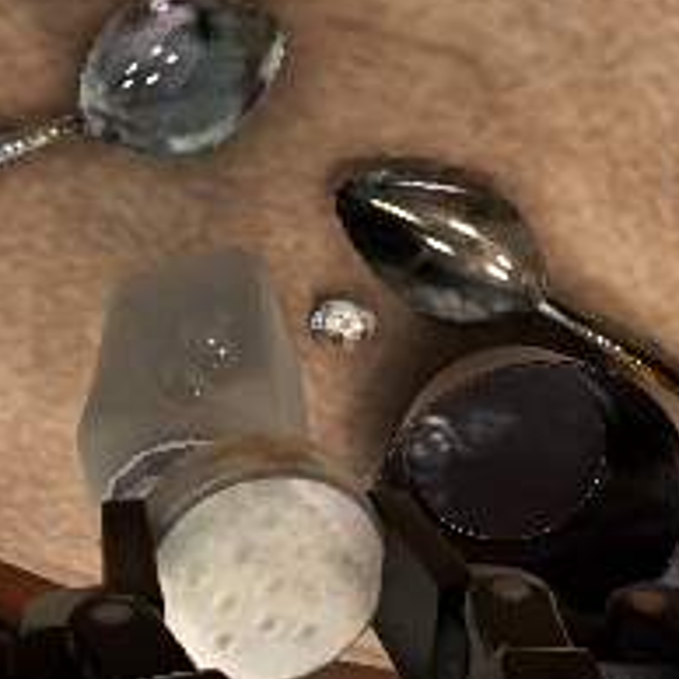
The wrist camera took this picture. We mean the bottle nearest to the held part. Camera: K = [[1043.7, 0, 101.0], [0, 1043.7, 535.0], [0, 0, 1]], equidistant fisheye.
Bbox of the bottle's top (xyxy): [100, 469, 284, 621]
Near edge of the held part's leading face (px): x=255, y=426
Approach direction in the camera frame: [0.12, -0.57, 0.82]
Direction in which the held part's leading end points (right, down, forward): [-0.06, -0.50, 0.86]
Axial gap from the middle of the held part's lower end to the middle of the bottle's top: 1.46 cm
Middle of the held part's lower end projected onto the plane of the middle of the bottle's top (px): x=250, y=491
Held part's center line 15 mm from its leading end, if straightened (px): x=250, y=591

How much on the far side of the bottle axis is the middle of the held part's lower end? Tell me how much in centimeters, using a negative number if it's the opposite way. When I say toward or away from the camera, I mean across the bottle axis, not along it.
-1.36

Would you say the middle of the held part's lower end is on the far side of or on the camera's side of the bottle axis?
Camera's side

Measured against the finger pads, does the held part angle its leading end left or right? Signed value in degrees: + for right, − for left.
0

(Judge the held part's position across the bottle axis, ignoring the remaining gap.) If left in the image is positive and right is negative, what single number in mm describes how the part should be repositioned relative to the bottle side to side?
+10.2 mm

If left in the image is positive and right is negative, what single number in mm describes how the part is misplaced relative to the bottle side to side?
-10.2 mm

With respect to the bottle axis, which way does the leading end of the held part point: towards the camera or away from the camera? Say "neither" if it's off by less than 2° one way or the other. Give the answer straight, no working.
Away

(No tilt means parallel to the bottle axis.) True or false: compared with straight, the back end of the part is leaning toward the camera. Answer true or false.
true
